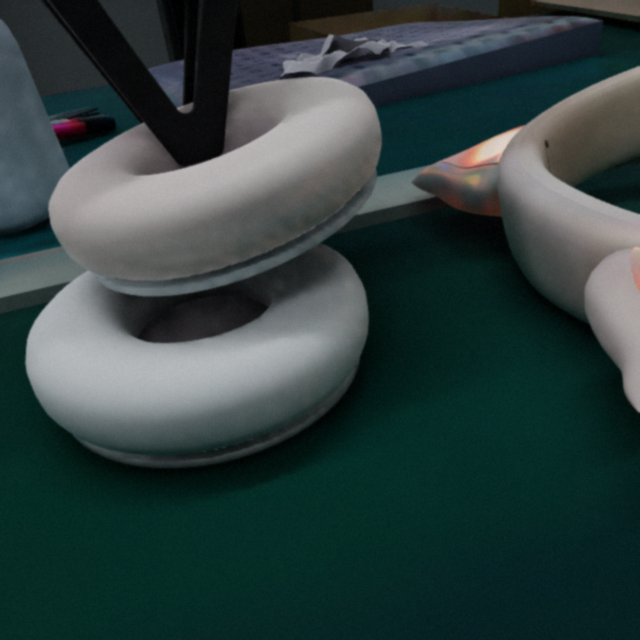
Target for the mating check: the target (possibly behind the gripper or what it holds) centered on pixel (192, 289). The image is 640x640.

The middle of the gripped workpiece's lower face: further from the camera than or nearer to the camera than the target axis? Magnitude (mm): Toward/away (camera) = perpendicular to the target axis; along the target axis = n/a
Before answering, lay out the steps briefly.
Leading end at (234, 212), target at (192, 289)
Gap along the axis ≈ 11.1 mm
Pushed straight on, it lands at (240, 245)
Its miss has a component of 33.2 px further from the camera
Scale that way ≈ 1.48 px/mm
Offset = 33.2 / 1.48 = 22.4 mm
Answer: 22.4 mm further
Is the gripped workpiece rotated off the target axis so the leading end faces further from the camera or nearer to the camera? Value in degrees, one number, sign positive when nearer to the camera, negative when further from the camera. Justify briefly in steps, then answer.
Leading end at (234, 212)
20 mm back along its center line: (209, 149)
If it were straight, that would be at (221, 146)
The difference has a component of 0.0 px further from the camera
At about 0.99 px/mm, that's 0.0 / 0.99 = 0.0 mm
Its top leans asin(0.0 / 20) = 0° that way
Answer: 0
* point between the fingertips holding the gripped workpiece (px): (196, 159)
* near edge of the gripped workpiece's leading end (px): (255, 277)
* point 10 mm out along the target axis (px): (184, 256)
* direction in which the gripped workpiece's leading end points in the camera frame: [0.27, 0.79, 0.55]
